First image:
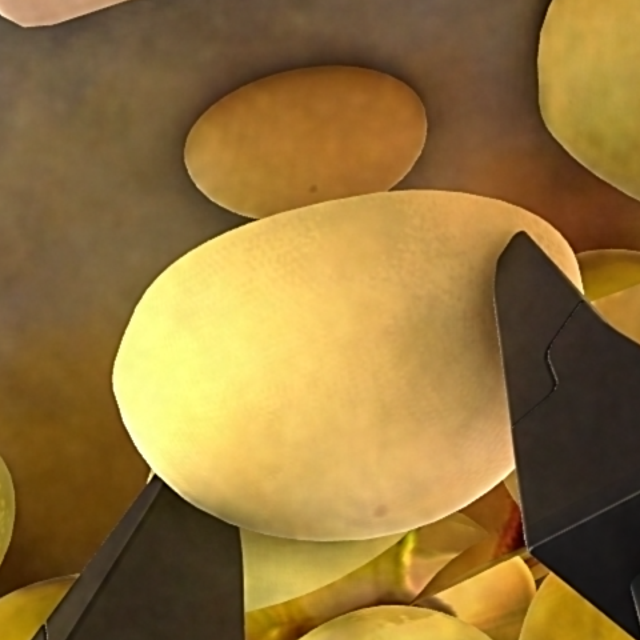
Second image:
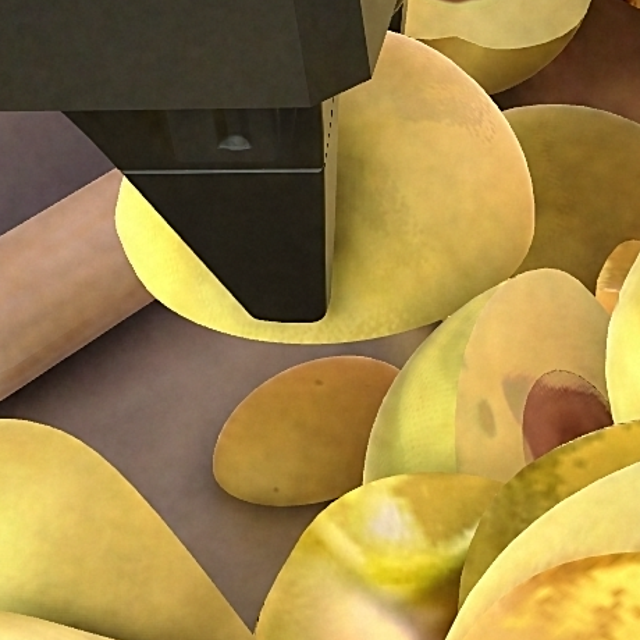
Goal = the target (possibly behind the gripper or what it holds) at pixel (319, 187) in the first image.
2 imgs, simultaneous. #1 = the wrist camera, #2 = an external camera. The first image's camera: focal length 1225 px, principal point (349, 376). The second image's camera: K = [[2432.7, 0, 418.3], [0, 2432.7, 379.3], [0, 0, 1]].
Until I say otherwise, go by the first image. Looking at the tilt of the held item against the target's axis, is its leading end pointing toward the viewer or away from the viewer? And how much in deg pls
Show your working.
If it were straight, the held item would be seen about 47° from end-on
It's seen about 53° from end-on
Its rear end leans 53 - 47 = 6° away from the viewer, so its leading end points toward the viewer
Answer: toward, 6°
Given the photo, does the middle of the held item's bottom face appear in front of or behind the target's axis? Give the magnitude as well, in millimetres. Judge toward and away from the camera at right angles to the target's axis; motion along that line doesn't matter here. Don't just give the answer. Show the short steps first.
The first image: leading end at (349, 340), target at (319, 187)
The second image: leading end at (329, 221), target at (324, 381)
Let g be the gap along the axis, d the offset away from the first image's camera, and s the offset to the right in the first image
s ≈ -2.3 mm
In the first image it looks 22.5 mm out along the axis: 0.65 g + 0.76 d + 0.01 s = 22.5
In the second image it looks 24.9 mm out along the axis: 0.82 g - 0.34 d + 0.45 s = 24.9
Solving: g = 32.4 mm, d = 1.9 mm
Answer: behind, 1.9 mm
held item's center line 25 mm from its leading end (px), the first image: (389, 481)
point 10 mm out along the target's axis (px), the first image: (331, 227)
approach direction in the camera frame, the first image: [-0.21, -0.73, 0.66]
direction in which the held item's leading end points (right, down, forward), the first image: [-0.22, -0.78, 0.58]
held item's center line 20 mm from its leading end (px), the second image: (341, 112)
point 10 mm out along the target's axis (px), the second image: (325, 330)
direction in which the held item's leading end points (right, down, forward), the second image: [-0.11, 0.78, 0.61]
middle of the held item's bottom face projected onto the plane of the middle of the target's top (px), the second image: (325, 392)
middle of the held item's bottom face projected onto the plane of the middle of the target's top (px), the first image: (309, 201)
